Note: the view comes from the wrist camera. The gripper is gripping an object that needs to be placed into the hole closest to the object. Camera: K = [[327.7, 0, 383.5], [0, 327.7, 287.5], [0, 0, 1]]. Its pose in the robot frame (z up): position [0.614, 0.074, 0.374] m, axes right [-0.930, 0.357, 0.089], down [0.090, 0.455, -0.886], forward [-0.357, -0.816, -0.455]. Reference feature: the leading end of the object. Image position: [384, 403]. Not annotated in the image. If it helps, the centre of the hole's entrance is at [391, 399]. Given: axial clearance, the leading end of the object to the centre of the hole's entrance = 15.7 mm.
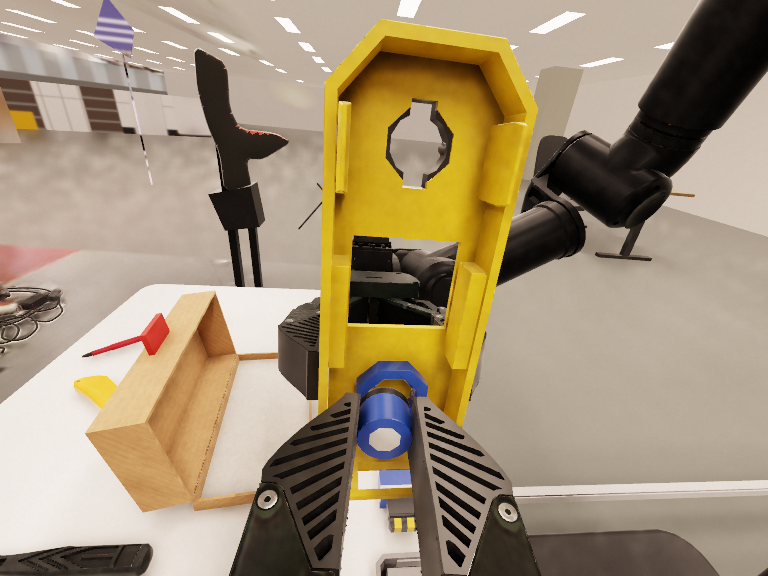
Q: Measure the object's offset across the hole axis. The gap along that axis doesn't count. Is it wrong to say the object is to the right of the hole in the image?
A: Yes
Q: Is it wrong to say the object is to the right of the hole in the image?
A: Yes
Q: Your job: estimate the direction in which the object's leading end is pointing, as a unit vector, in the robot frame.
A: [-0.35, -0.93, -0.07]
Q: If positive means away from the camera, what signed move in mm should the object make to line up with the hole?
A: +12.9 mm
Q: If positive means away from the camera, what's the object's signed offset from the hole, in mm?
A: -12.9 mm
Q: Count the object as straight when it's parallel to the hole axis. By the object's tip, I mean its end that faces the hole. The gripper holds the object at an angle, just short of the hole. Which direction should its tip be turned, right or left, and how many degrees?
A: Left, 6 degrees
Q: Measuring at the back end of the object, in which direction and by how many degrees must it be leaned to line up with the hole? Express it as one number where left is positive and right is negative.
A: -6°
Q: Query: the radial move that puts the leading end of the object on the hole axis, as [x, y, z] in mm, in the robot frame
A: [-6.1, 2.7, -11.7]
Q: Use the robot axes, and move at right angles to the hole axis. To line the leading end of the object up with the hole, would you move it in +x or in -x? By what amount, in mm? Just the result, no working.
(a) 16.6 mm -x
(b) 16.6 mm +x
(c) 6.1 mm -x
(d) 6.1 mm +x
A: c
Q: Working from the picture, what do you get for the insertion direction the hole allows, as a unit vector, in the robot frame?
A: [-0.26, -0.96, -0.09]
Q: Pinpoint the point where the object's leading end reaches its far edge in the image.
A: [387, 421]
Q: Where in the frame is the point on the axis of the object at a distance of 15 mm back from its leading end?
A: [384, 430]
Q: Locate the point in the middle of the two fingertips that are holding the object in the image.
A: [384, 421]
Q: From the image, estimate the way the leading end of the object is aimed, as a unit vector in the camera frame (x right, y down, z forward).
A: [-0.02, -0.39, 0.92]
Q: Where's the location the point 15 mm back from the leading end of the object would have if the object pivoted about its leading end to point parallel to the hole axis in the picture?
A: [388, 430]
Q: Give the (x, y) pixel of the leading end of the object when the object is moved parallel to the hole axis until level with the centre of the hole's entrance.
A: [380, 380]
